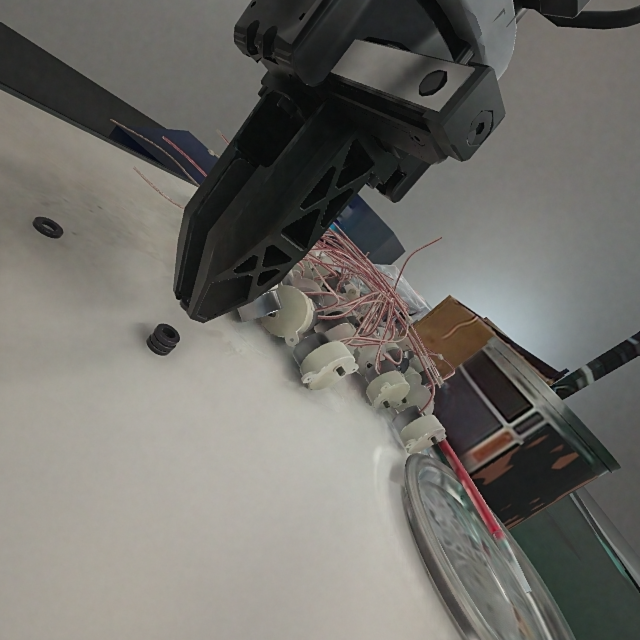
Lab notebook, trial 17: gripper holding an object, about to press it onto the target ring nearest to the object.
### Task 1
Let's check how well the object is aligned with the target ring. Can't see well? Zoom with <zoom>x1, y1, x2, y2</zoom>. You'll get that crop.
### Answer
<zoom>130, 260, 230, 360</zoom>
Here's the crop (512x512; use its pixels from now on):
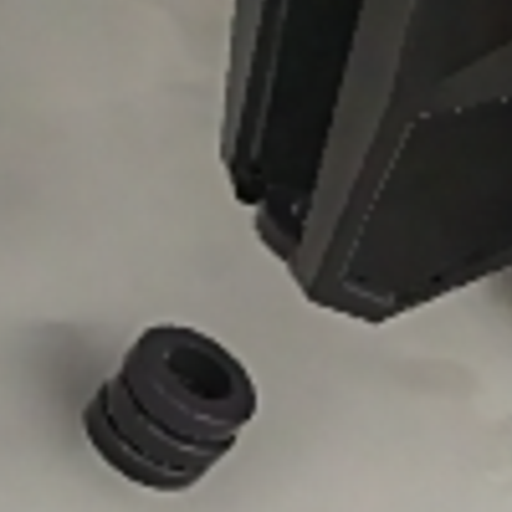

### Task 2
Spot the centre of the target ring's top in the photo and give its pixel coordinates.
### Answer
(200, 372)

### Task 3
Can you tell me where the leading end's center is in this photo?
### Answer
(319, 244)

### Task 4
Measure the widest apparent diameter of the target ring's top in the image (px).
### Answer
137 px

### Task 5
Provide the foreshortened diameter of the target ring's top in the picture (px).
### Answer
73 px

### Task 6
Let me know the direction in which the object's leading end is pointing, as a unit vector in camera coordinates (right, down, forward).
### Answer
[-0.53, 0.77, 0.35]

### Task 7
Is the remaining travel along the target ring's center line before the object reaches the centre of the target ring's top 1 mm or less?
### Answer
No

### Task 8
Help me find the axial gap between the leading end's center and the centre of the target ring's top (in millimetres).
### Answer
14.0 mm

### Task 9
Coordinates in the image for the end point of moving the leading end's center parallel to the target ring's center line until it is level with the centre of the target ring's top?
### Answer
(198, 374)

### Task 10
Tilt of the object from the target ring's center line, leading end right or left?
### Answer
Right

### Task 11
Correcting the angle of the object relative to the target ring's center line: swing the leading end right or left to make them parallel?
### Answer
Left
